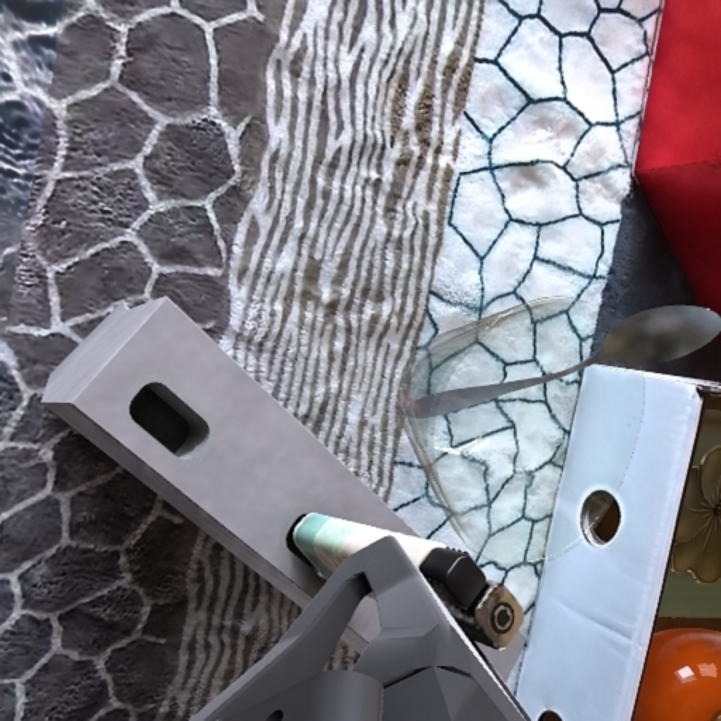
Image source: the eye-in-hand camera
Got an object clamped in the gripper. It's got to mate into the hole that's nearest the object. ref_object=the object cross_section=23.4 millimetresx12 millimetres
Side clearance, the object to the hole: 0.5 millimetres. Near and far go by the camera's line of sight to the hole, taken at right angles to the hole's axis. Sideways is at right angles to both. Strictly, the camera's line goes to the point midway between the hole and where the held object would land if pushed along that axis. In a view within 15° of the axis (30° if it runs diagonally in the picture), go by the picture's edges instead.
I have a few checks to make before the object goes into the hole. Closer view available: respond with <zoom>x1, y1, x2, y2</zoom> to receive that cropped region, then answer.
<zoom>240, 380, 540, 680</zoom>
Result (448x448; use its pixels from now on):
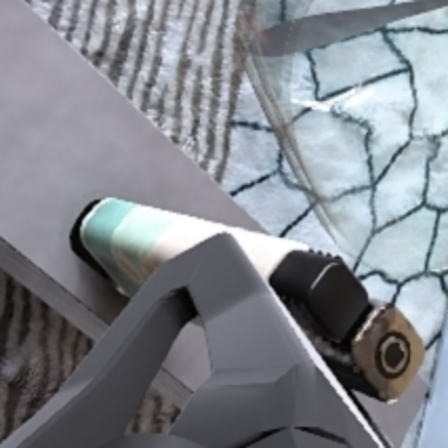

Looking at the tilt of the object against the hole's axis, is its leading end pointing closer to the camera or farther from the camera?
farther

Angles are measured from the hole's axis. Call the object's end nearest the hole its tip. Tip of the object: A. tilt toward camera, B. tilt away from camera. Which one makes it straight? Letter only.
A

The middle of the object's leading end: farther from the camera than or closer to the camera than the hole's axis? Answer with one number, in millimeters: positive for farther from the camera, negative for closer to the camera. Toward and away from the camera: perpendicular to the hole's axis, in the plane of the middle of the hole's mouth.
0.4

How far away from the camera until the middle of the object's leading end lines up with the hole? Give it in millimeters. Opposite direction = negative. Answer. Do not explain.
-0.4

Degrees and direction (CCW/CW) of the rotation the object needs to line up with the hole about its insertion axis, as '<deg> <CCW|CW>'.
9 CCW

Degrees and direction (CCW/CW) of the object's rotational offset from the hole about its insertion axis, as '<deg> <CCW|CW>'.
9 CW

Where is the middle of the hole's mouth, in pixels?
[117, 248]

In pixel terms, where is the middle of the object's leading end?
[124, 249]

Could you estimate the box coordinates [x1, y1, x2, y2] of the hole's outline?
[69, 199, 162, 297]

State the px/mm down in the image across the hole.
4.9

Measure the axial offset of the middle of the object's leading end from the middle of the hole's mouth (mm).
1.8 mm

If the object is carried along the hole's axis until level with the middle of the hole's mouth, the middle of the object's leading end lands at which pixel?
[119, 247]
